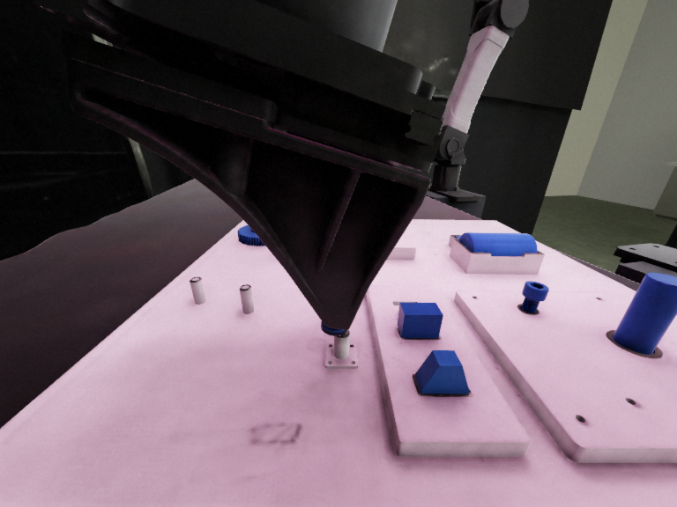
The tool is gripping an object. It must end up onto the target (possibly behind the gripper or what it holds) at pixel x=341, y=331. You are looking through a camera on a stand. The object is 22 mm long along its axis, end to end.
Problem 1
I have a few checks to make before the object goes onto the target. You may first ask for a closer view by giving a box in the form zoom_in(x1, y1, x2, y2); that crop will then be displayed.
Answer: zoom_in(270, 280, 370, 380)
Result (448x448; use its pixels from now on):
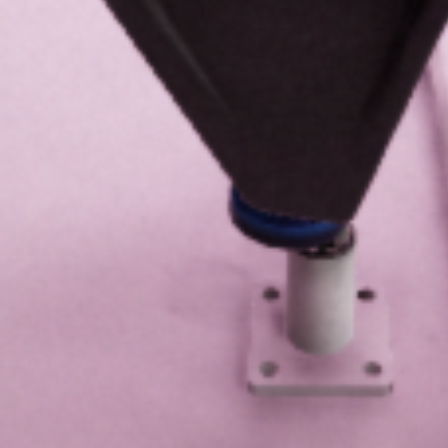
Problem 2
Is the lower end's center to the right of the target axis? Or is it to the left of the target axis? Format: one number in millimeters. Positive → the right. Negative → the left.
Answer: -3.9
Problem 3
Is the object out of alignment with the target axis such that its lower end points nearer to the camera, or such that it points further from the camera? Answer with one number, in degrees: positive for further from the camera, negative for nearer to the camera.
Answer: -1
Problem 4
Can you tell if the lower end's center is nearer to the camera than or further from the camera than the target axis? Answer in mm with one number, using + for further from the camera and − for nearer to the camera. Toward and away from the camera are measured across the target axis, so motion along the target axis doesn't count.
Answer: -0.8
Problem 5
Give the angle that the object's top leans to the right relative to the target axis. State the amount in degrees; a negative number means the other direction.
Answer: +2
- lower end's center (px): [289, 212]
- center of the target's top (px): [321, 231]
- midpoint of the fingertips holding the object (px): [289, 174]
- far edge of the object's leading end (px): [290, 174]
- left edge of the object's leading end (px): [228, 209]
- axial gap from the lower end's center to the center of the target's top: 3.5 mm
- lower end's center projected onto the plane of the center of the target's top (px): [288, 236]
